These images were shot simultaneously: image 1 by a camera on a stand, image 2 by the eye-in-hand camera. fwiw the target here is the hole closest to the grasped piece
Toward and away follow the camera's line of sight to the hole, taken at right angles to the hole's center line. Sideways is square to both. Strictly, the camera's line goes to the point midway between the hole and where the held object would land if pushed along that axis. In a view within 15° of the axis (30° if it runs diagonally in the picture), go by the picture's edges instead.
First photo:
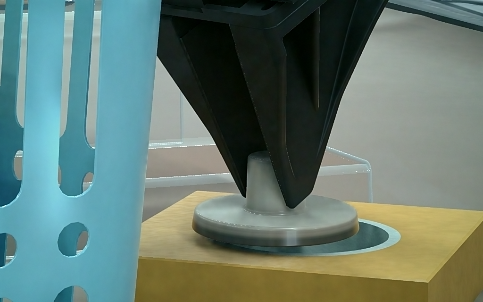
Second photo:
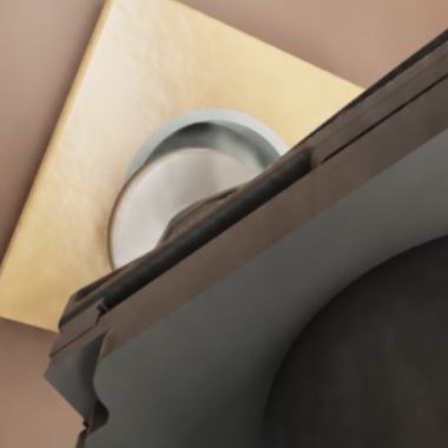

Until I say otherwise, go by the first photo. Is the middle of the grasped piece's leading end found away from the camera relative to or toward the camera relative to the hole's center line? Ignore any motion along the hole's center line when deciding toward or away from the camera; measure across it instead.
toward
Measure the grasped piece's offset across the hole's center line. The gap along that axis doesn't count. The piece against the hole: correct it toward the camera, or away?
away
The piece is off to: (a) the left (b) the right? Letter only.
a
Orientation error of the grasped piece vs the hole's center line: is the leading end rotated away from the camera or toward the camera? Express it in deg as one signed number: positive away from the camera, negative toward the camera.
+1.1
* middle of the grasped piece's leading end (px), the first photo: (275, 227)
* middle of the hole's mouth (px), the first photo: (302, 233)
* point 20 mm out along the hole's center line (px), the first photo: (303, 181)
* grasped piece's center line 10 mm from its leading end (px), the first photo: (275, 200)
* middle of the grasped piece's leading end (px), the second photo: (193, 234)
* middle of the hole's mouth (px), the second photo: (217, 207)
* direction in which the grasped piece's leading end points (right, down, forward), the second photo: [-0.28, 0.05, 0.96]
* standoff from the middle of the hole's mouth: 4.4 mm
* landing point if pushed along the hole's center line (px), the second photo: (189, 232)
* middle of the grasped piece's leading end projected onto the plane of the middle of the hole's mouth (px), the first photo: (275, 238)
